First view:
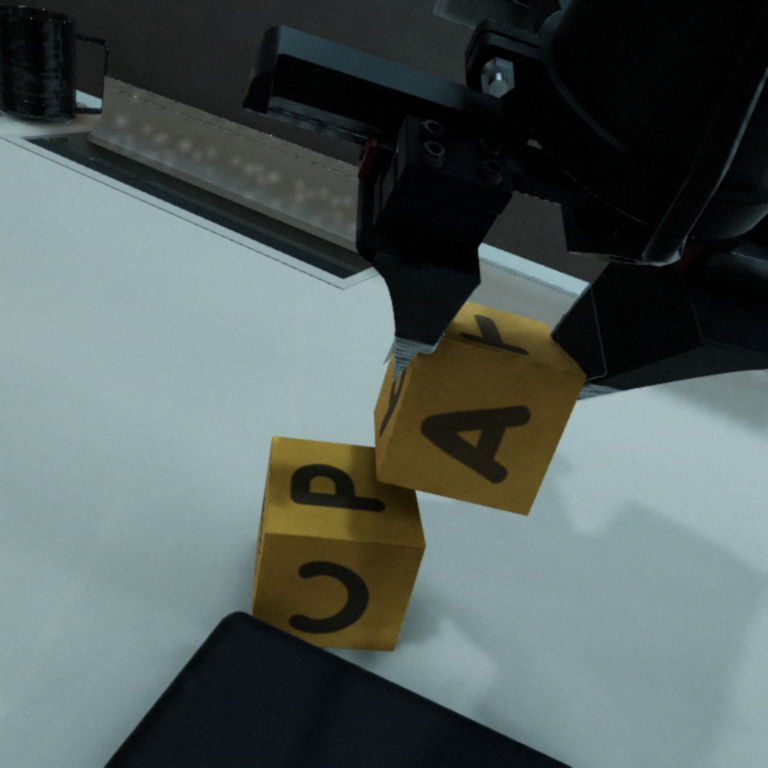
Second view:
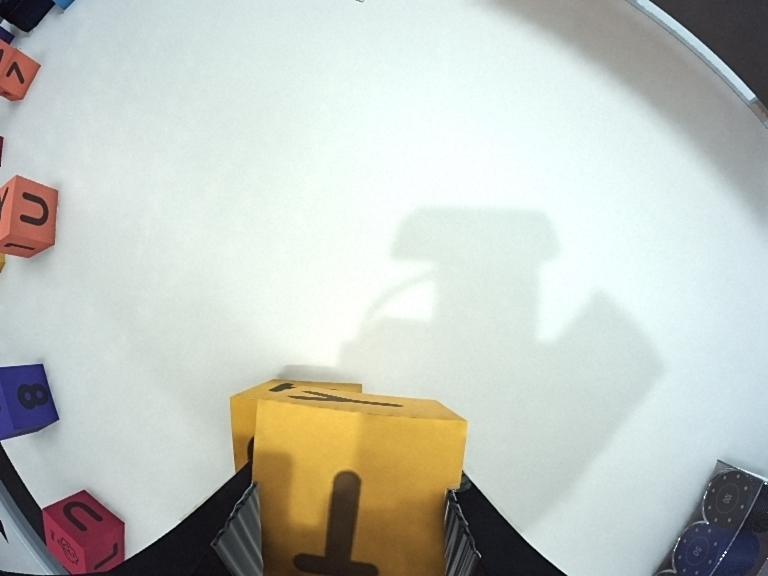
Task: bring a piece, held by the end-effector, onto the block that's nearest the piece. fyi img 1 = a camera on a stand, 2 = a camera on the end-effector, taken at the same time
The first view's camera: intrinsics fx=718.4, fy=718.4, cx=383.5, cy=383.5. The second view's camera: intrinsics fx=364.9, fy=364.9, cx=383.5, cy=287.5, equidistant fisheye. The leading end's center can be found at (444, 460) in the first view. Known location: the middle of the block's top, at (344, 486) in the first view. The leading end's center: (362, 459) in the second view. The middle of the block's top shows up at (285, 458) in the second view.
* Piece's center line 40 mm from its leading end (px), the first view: (482, 353)
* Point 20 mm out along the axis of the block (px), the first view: (354, 437)
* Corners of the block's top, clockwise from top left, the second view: (228, 395), (343, 405), (346, 516), (237, 500)
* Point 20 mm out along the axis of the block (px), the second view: (267, 477)
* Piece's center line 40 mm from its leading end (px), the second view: (354, 497)
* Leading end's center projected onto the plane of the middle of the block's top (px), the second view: (365, 449)
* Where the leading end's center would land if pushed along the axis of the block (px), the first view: (437, 482)

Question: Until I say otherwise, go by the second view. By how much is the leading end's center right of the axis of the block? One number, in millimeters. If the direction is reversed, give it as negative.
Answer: 33.2

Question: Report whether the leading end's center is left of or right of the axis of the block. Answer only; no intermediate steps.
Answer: Right

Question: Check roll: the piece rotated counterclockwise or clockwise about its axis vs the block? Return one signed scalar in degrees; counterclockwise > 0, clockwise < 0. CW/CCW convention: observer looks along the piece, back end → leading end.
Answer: -5

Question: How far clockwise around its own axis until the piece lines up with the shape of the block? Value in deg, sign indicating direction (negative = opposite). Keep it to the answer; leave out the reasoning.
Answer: -5

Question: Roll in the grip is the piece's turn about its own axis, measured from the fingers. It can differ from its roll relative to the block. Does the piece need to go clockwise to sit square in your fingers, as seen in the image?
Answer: No

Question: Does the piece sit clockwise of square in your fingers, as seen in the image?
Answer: Yes

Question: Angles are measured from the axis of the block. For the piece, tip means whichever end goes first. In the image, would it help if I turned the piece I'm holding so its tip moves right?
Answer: Yes

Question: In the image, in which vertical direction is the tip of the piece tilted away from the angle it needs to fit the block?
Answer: Down

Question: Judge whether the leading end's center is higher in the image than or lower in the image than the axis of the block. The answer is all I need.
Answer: Higher
